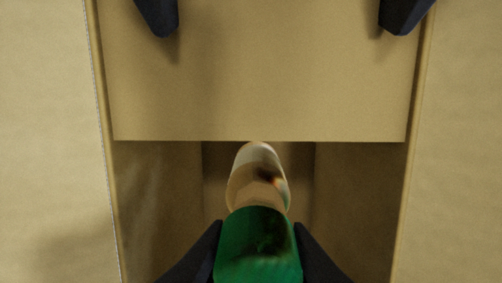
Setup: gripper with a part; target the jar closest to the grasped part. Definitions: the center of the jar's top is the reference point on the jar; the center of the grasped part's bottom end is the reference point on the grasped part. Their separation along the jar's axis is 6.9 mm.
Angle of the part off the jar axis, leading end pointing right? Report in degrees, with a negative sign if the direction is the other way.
0

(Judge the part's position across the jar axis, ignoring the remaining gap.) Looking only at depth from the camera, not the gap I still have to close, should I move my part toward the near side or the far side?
Toward the near side.

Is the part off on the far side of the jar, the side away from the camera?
Yes

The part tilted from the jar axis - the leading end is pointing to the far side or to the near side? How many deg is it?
near side, 8 deg

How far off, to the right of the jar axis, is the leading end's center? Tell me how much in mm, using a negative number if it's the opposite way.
-0.3

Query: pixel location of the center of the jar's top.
(258, 223)

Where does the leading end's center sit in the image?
(257, 235)

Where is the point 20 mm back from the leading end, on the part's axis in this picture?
(256, 275)

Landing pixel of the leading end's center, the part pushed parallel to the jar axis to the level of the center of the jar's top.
(257, 226)

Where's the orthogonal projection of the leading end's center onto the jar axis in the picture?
(258, 232)

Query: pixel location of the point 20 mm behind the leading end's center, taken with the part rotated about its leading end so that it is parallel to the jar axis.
(257, 269)
